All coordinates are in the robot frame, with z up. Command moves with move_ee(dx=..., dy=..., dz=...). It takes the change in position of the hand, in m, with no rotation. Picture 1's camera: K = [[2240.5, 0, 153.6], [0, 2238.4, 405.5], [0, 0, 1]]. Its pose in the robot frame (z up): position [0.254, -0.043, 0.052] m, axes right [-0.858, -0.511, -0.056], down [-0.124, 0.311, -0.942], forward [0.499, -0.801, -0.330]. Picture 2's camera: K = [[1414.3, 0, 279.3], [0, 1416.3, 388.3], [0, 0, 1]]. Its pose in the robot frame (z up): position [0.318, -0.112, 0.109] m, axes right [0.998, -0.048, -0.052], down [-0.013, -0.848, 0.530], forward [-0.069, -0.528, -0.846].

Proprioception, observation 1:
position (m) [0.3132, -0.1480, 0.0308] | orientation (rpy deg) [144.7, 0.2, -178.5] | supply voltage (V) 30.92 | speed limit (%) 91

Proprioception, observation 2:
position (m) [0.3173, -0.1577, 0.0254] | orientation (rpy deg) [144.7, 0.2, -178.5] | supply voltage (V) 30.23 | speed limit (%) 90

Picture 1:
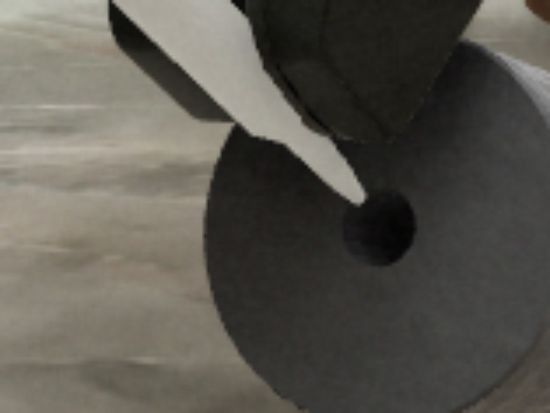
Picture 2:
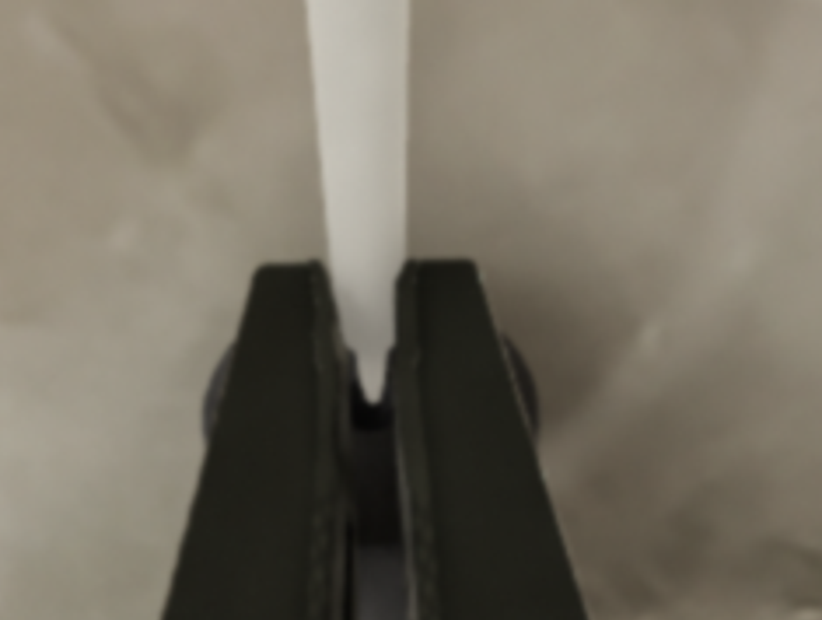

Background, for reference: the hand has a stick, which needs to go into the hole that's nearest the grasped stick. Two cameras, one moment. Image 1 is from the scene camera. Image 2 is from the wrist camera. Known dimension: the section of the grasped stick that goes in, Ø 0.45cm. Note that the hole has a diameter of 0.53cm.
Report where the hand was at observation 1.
[0.3132, -0.1480, 0.0308]
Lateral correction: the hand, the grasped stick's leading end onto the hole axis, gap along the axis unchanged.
move_ee(dx=-0.0003, dy=0.0005, dz=-0.0016)
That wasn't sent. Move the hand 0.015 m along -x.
move_ee(dx=-0.0150, dy=0.0000, dz=0.0000)
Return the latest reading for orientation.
[144.7, 0.2, -178.5]
